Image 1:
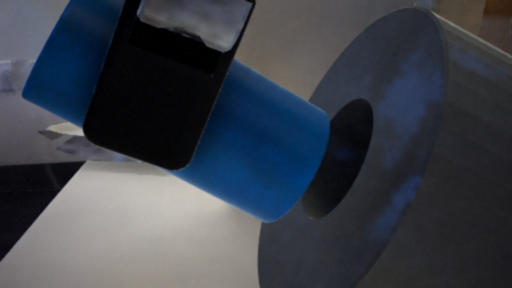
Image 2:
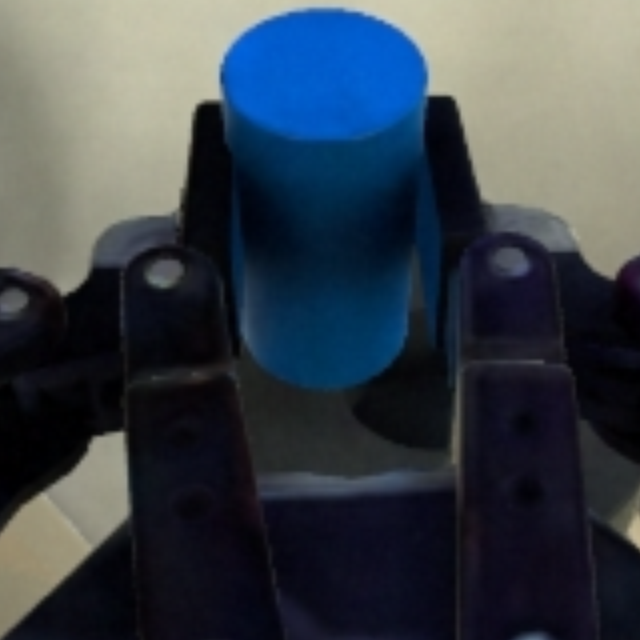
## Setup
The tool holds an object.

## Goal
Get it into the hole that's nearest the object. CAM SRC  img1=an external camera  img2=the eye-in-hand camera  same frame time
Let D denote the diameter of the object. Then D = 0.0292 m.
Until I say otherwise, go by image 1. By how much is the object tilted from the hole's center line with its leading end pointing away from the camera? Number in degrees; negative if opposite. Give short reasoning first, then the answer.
If it were straight, the object would be seen about 71° from end-on
It's seen about 70° from end-on
Its back end leans 71 - 70 = 1° toward the camera, so its leading end points away from the camera
So: 1
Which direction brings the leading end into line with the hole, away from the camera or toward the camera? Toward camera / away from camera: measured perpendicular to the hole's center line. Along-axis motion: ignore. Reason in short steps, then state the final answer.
Image 1: leading end at [293, 166], hole at [335, 158]
Image 2: leading end at [324, 323], hole at [432, 376]
Let g be the gap along the axis, d the offset away from image 1's camera, and s the offset downward in image 1
s ≈ 6.1 mm
In image 1 it looks 7.9 mm out along the axis: 0.92 g + 0.38 d - 0.01 s = 7.9
In image 2 it looks -19.8 mm across the axis (right is positive): 0.9 d - 0.44 s = -19.8
Solving: g = 16.5 mm, d = -19.0 mm
So: away
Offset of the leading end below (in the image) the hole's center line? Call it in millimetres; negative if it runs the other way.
6.1
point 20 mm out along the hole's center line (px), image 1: [269, 128]
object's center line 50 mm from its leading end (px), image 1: [98, 58]
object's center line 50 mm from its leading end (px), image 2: [323, 119]
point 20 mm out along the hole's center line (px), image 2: [438, 306]
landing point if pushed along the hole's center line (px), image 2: [326, 379]
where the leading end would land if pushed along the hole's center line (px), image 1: [353, 192]
